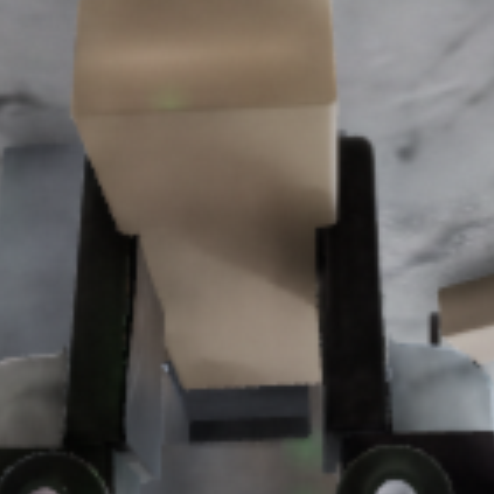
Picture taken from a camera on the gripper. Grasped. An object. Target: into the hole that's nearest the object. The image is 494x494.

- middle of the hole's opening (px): (235, 398)
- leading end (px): (258, 346)
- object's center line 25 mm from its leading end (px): (245, 278)
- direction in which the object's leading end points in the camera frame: [0.02, 0.41, 0.91]
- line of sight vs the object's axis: 23°
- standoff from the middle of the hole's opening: 14.3 mm
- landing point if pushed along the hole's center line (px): (264, 376)
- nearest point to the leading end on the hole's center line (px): (226, 369)
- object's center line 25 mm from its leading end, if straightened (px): (245, 279)
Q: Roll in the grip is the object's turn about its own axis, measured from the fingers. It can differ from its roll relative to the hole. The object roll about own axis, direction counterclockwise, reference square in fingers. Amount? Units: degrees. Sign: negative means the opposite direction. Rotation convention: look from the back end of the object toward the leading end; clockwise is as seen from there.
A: +2
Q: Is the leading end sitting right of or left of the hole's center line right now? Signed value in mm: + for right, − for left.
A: +6.0
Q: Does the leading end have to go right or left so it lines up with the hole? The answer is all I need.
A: left
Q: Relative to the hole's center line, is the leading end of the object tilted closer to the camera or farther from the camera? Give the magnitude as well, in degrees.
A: 0°
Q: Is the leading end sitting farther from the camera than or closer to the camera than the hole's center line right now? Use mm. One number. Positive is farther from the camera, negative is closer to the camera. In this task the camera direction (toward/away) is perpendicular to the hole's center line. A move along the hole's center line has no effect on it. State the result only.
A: +2.7
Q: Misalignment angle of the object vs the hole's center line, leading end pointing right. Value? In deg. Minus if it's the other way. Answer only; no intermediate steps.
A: 0
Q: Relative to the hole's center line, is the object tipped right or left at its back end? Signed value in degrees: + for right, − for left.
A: 0
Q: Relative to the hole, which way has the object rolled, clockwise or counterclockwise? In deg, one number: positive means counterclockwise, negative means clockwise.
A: +1
